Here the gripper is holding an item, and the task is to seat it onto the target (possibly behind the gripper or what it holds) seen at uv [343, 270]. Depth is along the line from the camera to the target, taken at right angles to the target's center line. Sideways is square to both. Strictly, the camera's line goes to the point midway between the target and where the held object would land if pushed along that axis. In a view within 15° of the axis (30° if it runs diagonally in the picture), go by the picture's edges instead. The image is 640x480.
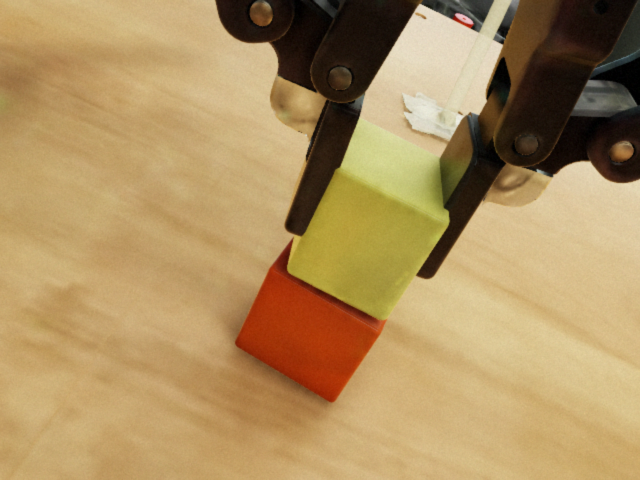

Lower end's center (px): [340, 263]
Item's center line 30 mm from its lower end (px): [386, 176]
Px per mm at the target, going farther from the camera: 2.4
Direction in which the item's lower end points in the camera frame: [-0.35, 0.72, 0.60]
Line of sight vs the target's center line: 51°
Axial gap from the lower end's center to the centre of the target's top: 1 mm
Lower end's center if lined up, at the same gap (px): [345, 266]
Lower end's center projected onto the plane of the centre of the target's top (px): [338, 266]
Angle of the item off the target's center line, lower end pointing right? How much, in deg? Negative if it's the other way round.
1
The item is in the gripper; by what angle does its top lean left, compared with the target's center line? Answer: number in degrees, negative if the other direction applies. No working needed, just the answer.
1
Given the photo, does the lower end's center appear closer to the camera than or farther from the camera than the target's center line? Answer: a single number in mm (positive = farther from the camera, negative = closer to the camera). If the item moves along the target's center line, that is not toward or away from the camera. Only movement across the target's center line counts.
0
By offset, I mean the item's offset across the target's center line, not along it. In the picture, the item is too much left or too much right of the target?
Too much left
